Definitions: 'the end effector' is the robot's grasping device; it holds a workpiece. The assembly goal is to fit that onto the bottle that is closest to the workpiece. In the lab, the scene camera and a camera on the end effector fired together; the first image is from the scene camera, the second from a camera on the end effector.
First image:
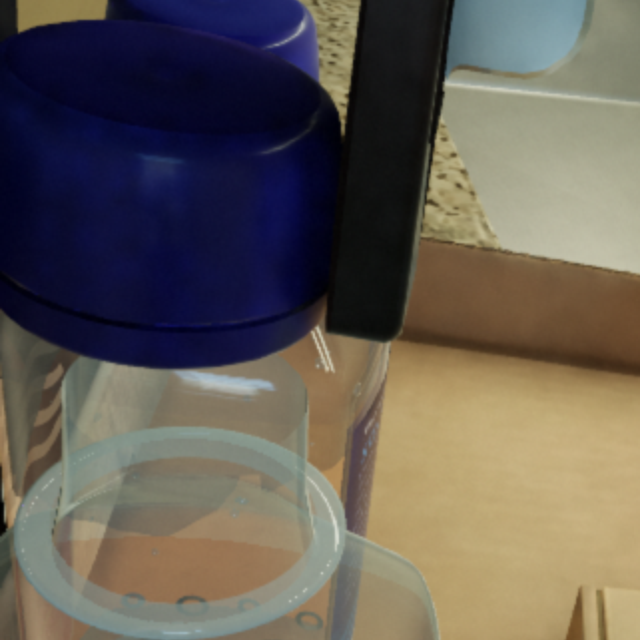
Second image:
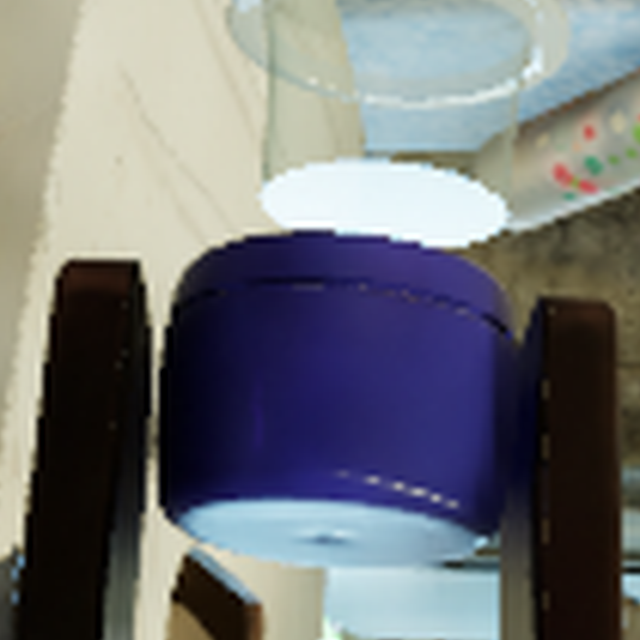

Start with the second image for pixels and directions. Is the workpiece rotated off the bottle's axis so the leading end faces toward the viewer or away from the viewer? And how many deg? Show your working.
If it were straight, the workpiece would be seen about 72° from end-on
It's seen about 68° from end-on
Its tail end leans 72 - 68 = 4° toward the viewer, so its leading end points away from the viewer
So: away, 4 degrees
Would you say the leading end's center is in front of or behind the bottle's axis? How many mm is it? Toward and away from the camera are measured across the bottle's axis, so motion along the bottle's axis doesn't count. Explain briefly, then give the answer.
The second image: leading end at (345, 295), bottle at (383, 209)
The first image: leading end at (166, 290), bottle at (189, 391)
Let g be the gap along the axis, d the offset away from the second image's camera, and s the offset to the right in the second image
s ≈ -2.8 mm
In the second image it looks 7.9 mm out along the axis: 0.93 g + 0.36 d = 7.9
In the first image it looks 9.9 mm out along the axis: 0.79 g - 0.6 d - 0.11 s = 9.9
Solving: g = 9.7 mm, d = -3.2 mm
So: in front, 3.2 mm
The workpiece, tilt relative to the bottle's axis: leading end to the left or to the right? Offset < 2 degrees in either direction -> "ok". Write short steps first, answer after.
Leading end at (345, 295)
20 mm back along its center line: (328, 512)
If it were straight, that would be at (328, 516)
The difference has a component of 0.8 px to the right
At about 11.77 px/mm, that's 0.8 / 11.77 = 0.1 mm
Its tail end leans asin(0.1 / 20) = 0° that way
So: ok
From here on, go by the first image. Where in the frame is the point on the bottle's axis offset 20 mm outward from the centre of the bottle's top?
(191, 220)
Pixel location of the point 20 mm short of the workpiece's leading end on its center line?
(170, 96)
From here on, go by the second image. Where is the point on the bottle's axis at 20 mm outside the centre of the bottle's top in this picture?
(367, 418)
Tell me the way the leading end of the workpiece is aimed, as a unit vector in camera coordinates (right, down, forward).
[0.05, -0.93, 0.37]
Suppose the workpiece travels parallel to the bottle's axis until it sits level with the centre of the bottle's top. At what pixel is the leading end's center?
(353, 194)
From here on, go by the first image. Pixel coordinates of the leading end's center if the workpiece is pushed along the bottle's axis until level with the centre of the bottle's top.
(166, 368)
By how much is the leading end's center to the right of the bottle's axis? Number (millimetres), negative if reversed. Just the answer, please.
-2.2
